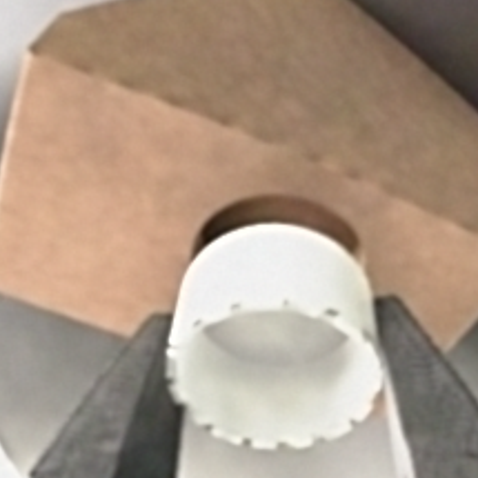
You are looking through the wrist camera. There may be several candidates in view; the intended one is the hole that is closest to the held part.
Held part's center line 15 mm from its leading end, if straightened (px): (273, 370)
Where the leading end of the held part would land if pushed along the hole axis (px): (280, 249)

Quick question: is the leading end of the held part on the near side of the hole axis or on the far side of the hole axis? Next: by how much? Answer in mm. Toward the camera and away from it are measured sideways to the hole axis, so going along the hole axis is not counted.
Near side, 3.8 mm
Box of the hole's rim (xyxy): [190, 194, 364, 325]
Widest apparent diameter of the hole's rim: 174 px
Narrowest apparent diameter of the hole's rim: 132 px
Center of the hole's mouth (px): (277, 265)
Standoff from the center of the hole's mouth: 12.6 mm
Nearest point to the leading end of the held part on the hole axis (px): (274, 315)

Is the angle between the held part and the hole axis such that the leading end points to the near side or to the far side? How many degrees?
Far side, 4°

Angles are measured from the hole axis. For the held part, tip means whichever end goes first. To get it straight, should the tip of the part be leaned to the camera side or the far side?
Lean it 4° to the camera side.
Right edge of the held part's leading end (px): (368, 304)
